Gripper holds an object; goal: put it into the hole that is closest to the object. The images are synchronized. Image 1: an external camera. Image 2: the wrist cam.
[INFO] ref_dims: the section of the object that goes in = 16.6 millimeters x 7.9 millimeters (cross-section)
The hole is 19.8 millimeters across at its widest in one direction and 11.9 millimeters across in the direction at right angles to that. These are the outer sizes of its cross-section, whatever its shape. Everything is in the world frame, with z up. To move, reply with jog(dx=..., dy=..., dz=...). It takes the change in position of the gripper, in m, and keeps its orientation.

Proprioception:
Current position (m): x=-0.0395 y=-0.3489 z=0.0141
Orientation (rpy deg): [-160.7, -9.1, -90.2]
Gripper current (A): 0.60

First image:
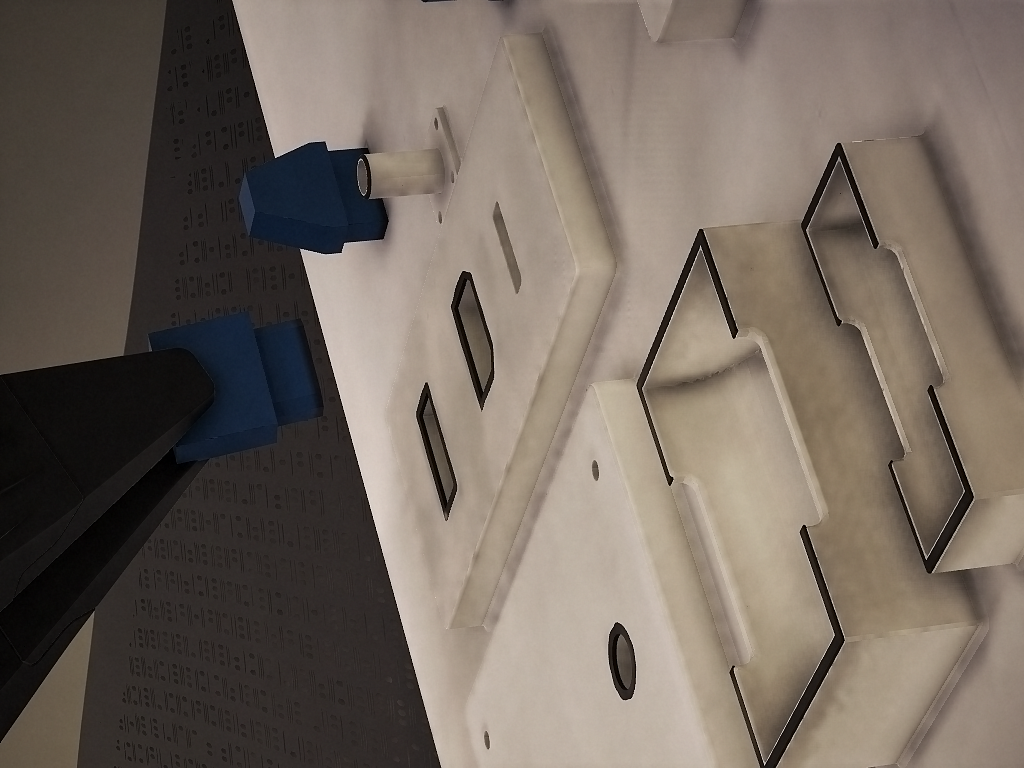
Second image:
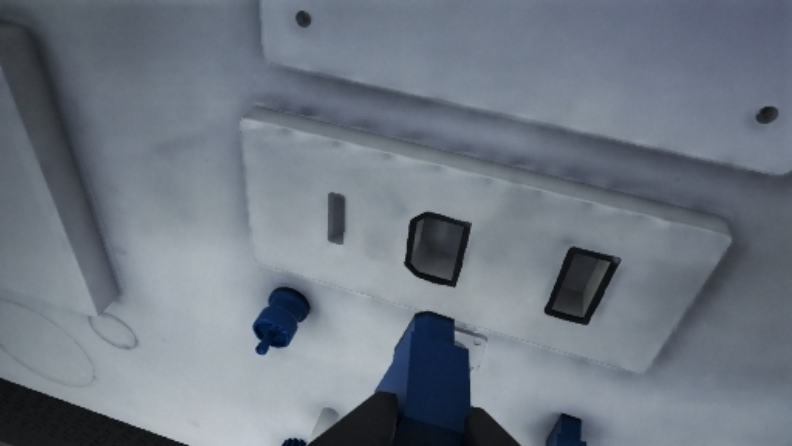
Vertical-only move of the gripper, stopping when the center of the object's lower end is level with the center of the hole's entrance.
jog(dx=0.0000, dy=0.0000, dz=-0.0291)
